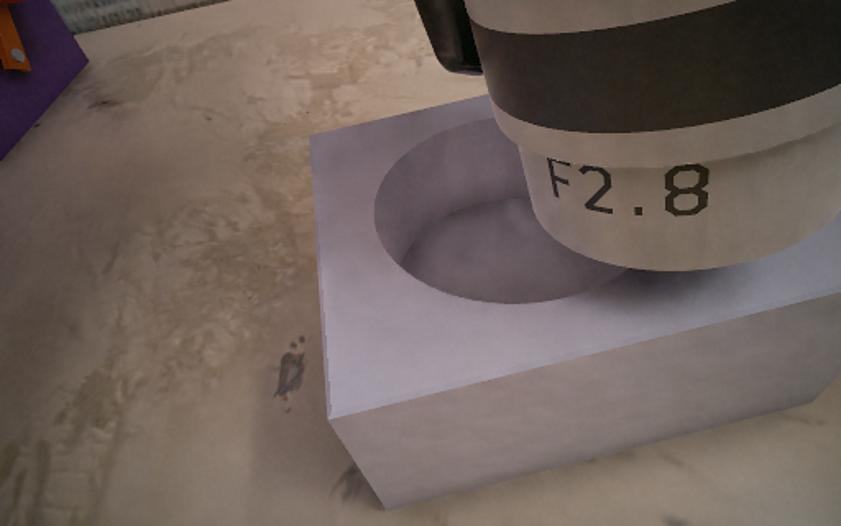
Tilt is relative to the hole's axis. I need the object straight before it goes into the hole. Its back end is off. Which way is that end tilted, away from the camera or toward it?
Away from the camera.
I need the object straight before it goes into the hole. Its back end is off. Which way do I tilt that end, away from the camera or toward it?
Toward the camera.
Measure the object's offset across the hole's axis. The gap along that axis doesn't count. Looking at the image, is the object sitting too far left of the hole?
No
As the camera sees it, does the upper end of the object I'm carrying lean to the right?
No
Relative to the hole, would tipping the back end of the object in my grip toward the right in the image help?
Yes
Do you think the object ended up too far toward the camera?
Yes
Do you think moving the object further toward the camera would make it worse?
Yes
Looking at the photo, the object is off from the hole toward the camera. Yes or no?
Yes
